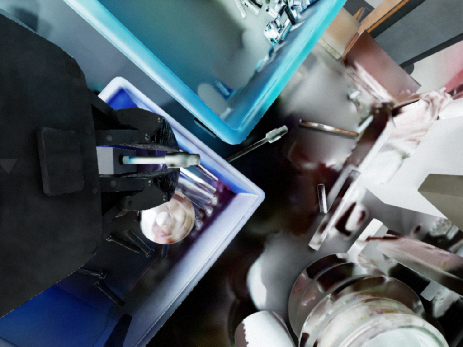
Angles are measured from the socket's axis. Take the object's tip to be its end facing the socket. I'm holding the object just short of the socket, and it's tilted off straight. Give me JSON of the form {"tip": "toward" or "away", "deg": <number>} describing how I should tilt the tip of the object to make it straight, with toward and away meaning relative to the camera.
{"tip": "toward", "deg": 11}
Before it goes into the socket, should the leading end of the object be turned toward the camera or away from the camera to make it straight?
toward
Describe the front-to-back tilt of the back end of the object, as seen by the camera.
Leaning toward the camera
